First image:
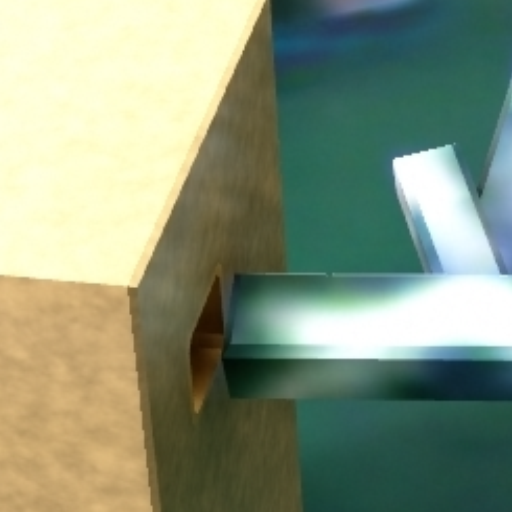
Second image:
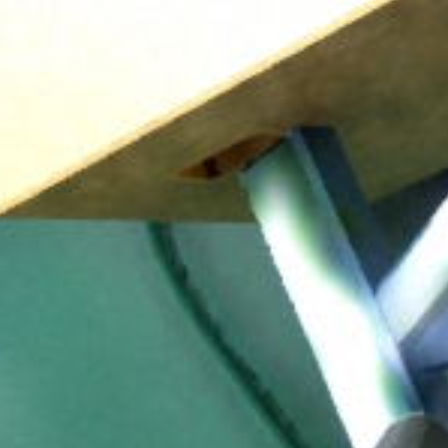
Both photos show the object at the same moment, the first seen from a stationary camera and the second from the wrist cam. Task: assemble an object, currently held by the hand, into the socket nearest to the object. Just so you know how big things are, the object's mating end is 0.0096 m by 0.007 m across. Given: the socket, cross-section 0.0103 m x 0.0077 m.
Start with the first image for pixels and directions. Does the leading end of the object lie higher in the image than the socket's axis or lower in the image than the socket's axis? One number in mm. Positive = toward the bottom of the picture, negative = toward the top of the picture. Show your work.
Leading end at [229, 335], socket at [207, 343]
Gap along the axis ≈ 0.7 mm
Pushed straight in, it lands at [222, 334]
Its miss has a component of 10.5 px toward the top of the picture
Scale that way ≈ 12.13 px/mm
Offset = 10.5 / 12.13 = 0.9 mm
=> -0.9

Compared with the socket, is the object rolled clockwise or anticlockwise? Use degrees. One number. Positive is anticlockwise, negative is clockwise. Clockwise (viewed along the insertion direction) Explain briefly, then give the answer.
Across its leading end, its midline runs from [219, 377] to [239, 293]
Matched to the socket, that would run from [218, 368] to [240, 303]
So it's rolled about 14° anticlockwise
=> 14

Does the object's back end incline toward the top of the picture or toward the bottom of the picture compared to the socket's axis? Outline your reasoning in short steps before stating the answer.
Leading end at [229, 335]
20 mm back along its center line: [466, 347]
If it were straight, that would be at [465, 356]
The difference has a component of 9.4 px toward the top of the picture
At about 12.2 px/mm, that's 9.4 / 12.2 = 0.8 mm
Its back end leans asin(0.8 / 20) = 2° that way, so its leading end points toward the bottom of the picture
=> up

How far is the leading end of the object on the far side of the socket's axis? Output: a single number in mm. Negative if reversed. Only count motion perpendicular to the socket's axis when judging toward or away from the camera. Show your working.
The first image: leading end at [229, 335], socket at [207, 343]
The second image: leading end at [284, 146], socket at [233, 157]
Let g be the gap along the axis, d the offset away from the first image's camera, and s the offset downward in the first image
s ≈ -0.9 mm
In the first image it looks 1.8 mm out along the axis: 0.97 g + 0.23 d = 1.8
In the second image it looks 5.0 mm across the axis (right is positive): 0.98 d - 0.19 s = 5.0
Solving: g = 0.7 mm, d = 4.9 mm
=> 4.9
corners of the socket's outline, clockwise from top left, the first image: [218, 268], [225, 343], [195, 419], [188, 344]
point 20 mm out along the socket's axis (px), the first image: [448, 365]
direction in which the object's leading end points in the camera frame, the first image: [-0.98, -0.04, 0.17]
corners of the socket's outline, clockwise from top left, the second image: [171, 176], [257, 132], [294, 139], [213, 180]
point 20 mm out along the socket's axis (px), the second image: [302, 350]
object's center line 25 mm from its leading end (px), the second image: [377, 387]
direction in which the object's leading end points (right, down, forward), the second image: [-0.34, -0.91, 0.25]
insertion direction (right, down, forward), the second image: [-0.33, -0.92, 0.21]
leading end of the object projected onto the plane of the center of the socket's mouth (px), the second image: [282, 140]
